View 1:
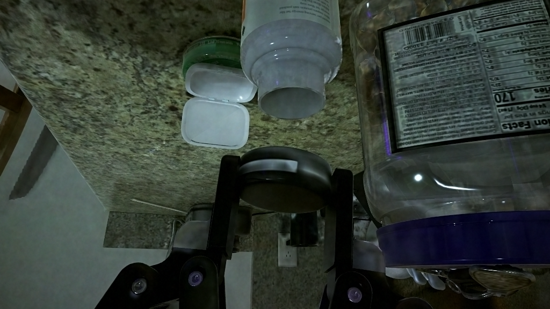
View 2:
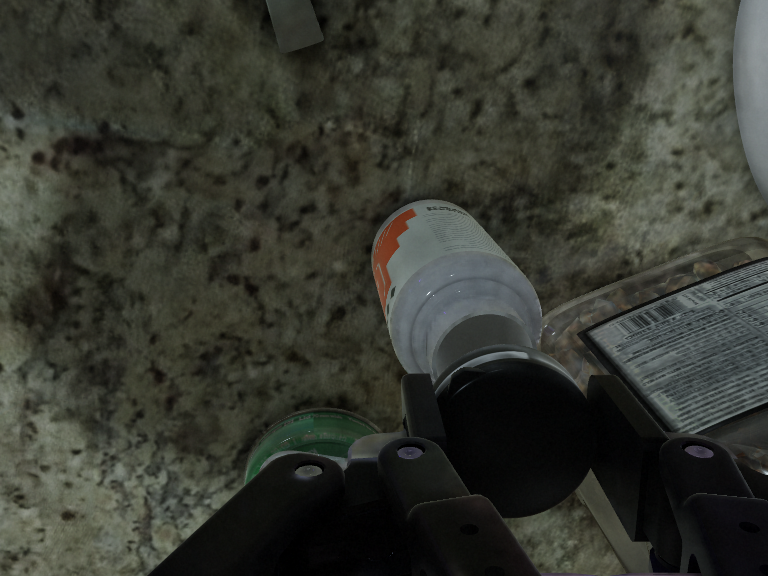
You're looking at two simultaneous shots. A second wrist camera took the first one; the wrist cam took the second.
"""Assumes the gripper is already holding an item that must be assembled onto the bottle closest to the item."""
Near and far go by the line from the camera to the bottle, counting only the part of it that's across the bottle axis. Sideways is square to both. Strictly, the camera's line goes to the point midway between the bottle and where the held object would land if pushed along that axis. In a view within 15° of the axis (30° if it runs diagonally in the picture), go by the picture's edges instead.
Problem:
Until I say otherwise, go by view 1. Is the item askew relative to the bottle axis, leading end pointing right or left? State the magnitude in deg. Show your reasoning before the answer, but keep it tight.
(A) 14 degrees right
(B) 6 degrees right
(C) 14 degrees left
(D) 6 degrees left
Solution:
Leading end at (285, 167)
10 mm back along its center line: (282, 189)
If it were straight, that would be at (285, 190)
The difference has a component of 2.6 px left
At about 2.37 px/mm, that's 2.6 / 2.37 = 1.1 mm
Its rear end leans asin(1.1 / 10) = 6° that way, so its leading end points right
So: B

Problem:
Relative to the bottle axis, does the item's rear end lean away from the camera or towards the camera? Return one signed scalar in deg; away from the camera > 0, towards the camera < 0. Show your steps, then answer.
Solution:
If it were straight, the item would be seen about 72° from end-on
It's seen about 65° from end-on
Its rear end leans 72 - 65 = 7° towards the camera, so its leading end points away from the camera
So: -7

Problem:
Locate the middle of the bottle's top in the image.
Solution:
(291, 104)

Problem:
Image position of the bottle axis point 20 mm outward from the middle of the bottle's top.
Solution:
(291, 143)

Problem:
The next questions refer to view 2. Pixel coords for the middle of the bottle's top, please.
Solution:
(484, 360)

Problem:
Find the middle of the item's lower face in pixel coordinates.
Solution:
(502, 418)

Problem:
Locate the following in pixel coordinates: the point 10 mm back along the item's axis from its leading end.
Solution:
(509, 437)

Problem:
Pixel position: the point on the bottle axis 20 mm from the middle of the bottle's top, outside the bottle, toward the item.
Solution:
(502, 393)

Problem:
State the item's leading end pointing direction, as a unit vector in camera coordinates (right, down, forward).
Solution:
[0.01, -0.25, 0.97]

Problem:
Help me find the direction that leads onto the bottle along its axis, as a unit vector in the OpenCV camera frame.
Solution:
[-0.10, -0.35, 0.93]

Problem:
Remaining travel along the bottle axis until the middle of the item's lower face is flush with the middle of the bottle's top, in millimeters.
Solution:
31.1 mm

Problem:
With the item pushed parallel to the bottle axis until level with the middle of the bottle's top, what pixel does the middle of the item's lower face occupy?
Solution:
(474, 362)

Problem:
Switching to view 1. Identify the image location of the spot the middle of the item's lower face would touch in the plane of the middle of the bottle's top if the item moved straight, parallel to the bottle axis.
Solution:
(284, 105)
